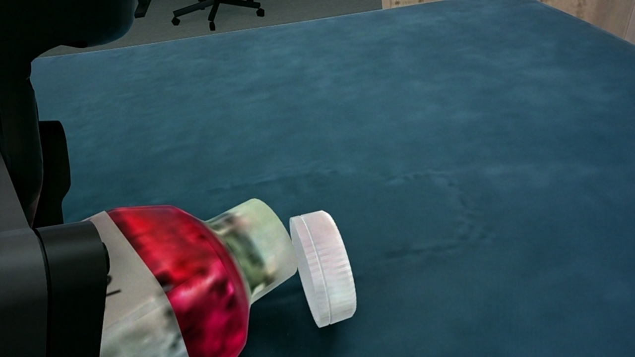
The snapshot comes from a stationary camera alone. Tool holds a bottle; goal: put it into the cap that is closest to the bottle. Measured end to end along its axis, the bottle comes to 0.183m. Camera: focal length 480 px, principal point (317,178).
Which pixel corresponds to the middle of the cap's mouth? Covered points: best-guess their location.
(304,271)
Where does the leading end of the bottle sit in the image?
(271,237)
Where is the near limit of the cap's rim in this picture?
(310,272)
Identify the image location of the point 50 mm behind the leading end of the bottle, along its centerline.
(149,308)
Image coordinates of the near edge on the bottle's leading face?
(285,227)
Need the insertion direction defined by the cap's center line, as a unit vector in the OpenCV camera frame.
[0.96, -0.23, 0.17]
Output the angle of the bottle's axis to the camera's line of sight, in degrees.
69 degrees
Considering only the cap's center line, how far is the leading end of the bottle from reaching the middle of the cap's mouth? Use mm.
7.6 mm
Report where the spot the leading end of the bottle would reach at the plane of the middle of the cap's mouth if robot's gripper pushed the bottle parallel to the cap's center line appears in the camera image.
(290,232)
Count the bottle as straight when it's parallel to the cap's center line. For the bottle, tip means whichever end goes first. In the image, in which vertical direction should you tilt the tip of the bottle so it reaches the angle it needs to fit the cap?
Down
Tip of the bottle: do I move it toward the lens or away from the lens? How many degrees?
Toward the lens, 18°
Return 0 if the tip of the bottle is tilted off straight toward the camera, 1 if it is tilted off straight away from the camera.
1
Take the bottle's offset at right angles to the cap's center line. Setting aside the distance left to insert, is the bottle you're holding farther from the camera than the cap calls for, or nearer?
Farther
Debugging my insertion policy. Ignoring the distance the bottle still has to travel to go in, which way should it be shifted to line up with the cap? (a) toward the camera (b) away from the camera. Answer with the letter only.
a
